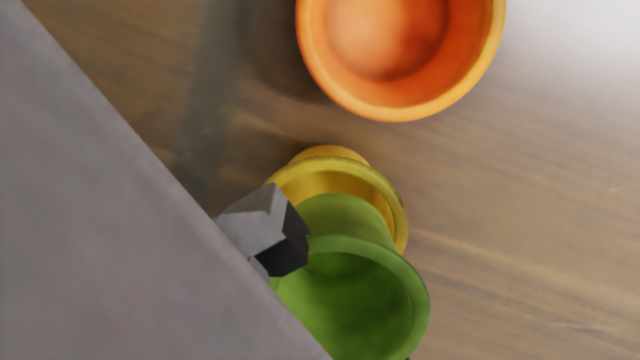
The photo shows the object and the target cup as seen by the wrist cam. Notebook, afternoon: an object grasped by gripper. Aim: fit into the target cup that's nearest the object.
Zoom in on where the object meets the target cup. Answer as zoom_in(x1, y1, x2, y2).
zoom_in(180, 90, 450, 360)
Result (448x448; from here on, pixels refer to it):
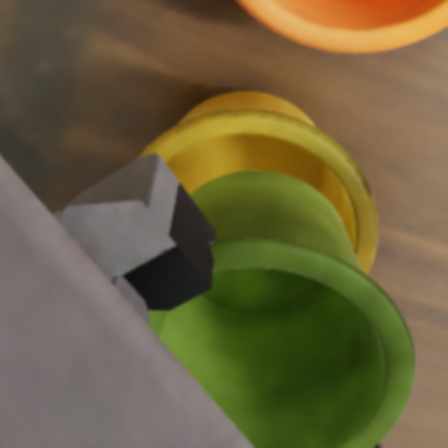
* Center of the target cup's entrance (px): (244, 239)
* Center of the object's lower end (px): (256, 246)
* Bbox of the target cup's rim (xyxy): [133, 134, 357, 333]
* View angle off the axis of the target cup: 28.5°
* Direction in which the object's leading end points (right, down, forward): [0.04, -0.43, 0.90]
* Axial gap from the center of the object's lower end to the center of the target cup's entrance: 3.3 mm
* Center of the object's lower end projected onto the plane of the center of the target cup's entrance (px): (256, 239)
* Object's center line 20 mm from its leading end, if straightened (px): (256, 301)
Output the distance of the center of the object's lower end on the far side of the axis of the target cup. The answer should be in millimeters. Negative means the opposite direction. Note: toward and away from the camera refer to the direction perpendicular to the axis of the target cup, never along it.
-0.1
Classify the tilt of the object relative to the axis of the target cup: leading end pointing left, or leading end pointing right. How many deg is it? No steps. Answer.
0.6° right
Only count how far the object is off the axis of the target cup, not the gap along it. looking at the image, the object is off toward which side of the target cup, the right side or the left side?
the right side
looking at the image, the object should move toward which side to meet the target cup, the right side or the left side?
the left side
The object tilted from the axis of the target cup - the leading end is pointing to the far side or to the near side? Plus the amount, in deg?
4.2° to the near side
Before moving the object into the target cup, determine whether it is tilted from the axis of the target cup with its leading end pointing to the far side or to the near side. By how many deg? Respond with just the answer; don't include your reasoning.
4.2° to the near side
